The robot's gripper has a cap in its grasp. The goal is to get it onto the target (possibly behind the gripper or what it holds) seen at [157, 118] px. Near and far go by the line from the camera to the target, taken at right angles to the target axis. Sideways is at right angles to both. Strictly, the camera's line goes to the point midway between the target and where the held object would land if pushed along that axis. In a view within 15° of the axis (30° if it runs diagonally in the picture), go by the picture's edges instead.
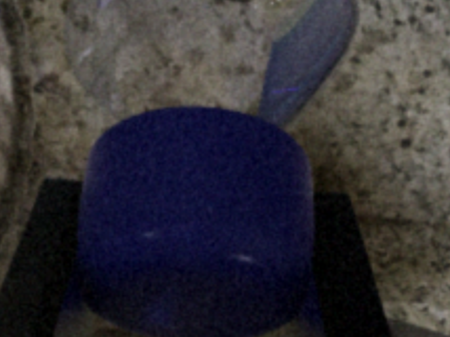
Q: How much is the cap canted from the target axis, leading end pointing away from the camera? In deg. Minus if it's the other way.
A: -21

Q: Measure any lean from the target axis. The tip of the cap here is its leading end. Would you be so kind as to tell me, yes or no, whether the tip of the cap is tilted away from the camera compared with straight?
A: No

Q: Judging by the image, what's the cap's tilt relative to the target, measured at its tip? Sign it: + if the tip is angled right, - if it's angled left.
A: -15°

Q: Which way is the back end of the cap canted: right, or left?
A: It's canted right.

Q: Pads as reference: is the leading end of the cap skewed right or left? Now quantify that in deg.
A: 1° right

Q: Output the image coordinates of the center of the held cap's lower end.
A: (198, 177)

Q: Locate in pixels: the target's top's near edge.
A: (185, 49)

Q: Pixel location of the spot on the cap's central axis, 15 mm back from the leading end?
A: (193, 274)

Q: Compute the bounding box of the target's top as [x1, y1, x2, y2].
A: [83, 43, 235, 185]

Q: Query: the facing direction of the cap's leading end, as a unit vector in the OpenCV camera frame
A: [0.05, -0.75, 0.66]

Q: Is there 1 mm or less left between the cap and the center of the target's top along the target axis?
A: No

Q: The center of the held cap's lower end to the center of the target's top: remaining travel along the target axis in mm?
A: 15.4 mm

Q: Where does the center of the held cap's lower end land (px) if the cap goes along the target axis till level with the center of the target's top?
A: (215, 128)
